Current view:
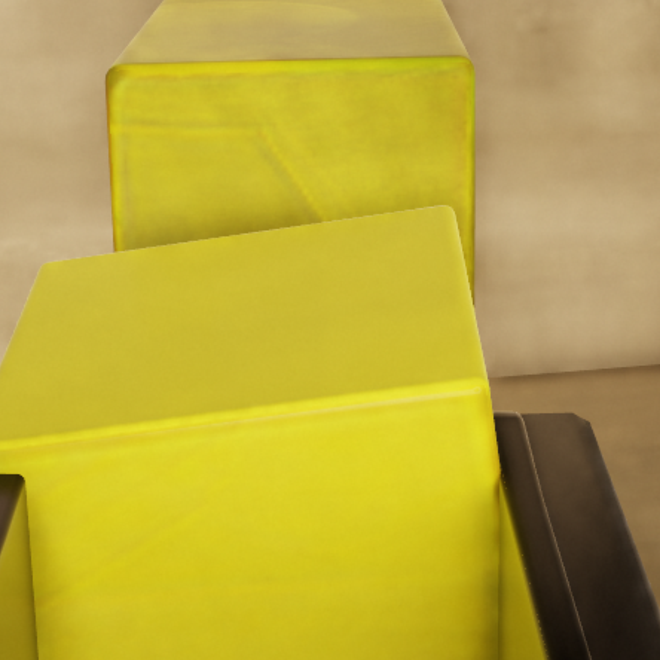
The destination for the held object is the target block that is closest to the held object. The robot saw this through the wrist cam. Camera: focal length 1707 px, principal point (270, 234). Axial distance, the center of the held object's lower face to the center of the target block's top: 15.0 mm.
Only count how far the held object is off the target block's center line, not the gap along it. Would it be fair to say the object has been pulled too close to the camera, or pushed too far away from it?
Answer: pushed
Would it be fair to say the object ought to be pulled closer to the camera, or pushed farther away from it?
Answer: pulled
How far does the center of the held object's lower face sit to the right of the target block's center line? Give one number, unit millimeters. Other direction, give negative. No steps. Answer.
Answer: -0.1
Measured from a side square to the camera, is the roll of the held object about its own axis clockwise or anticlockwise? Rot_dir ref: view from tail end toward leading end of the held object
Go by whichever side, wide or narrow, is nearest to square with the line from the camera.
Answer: anticlockwise
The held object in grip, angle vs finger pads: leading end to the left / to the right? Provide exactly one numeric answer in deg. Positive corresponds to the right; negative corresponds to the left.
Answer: 0
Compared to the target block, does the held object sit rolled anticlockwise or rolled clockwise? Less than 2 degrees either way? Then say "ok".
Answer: anticlockwise
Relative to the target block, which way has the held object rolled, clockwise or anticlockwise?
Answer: anticlockwise
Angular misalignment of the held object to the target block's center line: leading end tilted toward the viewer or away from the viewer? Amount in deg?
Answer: toward, 6 degrees
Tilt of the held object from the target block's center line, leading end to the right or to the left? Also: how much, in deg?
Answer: left, 1 degree
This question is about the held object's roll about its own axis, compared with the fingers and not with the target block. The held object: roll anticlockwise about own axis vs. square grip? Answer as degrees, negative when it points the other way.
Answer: 9
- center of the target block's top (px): (292, 241)
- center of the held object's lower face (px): (277, 414)
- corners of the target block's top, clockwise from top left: (100, 65), (477, 56), (476, 409), (119, 414)
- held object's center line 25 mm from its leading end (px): (266, 611)
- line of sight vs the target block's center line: 15 degrees
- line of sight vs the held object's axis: 28 degrees
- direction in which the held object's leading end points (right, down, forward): [0.03, -0.37, 0.93]
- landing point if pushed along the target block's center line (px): (282, 347)
